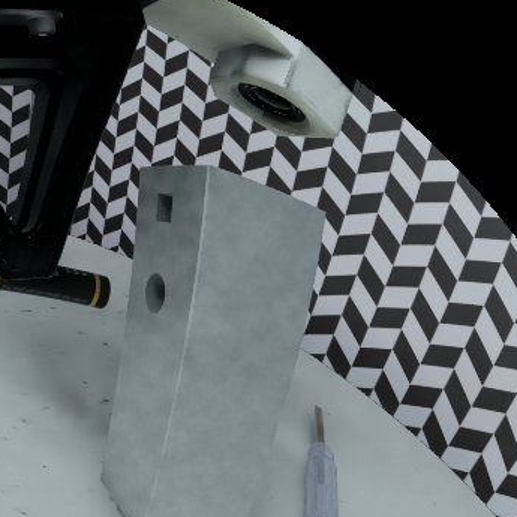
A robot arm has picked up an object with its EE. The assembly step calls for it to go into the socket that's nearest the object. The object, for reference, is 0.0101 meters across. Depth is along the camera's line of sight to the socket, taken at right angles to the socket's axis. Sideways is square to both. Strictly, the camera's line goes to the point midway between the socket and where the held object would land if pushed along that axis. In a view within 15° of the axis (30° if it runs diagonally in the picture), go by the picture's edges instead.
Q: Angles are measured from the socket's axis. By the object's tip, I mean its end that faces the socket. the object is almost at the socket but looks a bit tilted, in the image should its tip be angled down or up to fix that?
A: its tip should be angled up.
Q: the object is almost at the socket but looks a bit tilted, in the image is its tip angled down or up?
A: its tip is angled down.
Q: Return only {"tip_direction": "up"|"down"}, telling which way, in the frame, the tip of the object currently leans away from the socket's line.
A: {"tip_direction": "down"}
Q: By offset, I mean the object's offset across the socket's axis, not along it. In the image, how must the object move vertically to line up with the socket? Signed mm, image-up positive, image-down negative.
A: +3 mm
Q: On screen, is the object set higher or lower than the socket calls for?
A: lower
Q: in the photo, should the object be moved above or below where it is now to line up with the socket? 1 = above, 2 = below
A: 1
